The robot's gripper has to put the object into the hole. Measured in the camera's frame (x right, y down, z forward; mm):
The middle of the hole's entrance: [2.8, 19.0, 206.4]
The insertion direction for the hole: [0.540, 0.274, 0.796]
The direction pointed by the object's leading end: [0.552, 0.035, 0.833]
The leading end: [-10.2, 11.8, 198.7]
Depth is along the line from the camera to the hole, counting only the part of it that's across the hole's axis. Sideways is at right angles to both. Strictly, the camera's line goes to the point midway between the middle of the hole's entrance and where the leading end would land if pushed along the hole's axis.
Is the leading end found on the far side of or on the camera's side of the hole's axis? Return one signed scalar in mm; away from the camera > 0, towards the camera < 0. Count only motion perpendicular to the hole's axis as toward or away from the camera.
+7.0
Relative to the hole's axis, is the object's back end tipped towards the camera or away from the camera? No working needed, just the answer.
Towards
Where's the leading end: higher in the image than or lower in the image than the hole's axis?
Higher
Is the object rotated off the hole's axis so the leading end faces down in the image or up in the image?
Up
